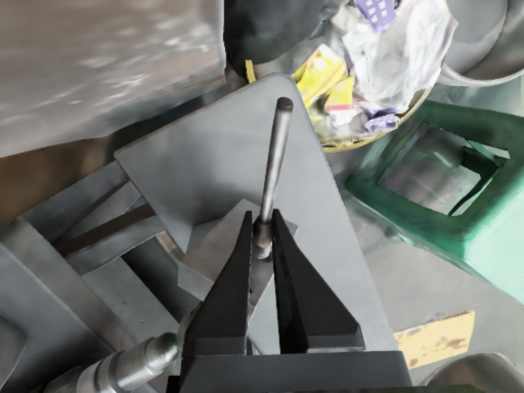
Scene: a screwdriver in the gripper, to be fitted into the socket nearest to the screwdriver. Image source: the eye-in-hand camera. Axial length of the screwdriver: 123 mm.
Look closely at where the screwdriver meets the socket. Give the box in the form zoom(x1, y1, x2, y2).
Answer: zoom(200, 180, 310, 290)
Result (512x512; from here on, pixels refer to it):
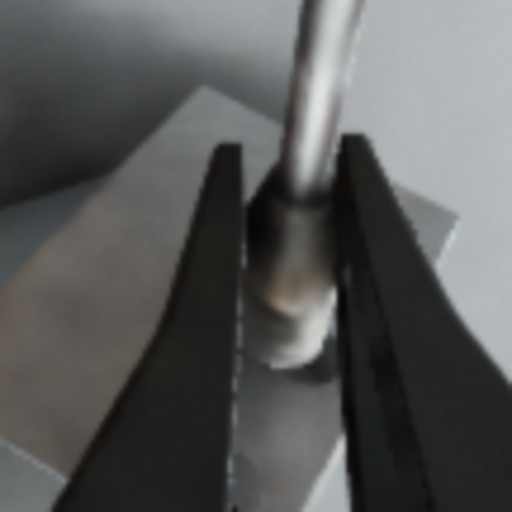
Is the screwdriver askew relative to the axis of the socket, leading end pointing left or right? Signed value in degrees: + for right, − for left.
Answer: 3
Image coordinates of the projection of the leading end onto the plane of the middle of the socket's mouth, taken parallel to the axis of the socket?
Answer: [269, 341]
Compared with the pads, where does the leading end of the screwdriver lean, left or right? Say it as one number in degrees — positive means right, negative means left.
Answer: -1
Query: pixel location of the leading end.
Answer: [275, 326]
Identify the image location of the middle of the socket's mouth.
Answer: [295, 346]
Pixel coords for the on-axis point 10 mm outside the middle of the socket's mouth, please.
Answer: [311, 304]
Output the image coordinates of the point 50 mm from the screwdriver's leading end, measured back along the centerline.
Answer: [304, 172]
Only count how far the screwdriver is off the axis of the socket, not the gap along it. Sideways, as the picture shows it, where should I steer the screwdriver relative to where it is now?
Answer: Further right
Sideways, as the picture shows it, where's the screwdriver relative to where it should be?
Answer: Too far left
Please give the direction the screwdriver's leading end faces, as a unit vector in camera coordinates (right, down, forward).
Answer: [-0.08, 0.53, 0.84]
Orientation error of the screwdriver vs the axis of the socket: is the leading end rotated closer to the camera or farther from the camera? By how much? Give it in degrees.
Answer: farther, 21°
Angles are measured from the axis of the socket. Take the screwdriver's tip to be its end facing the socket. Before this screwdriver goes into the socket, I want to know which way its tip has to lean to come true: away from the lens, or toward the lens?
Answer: Toward the lens
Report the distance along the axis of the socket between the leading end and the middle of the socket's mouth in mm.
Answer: 3.6 mm
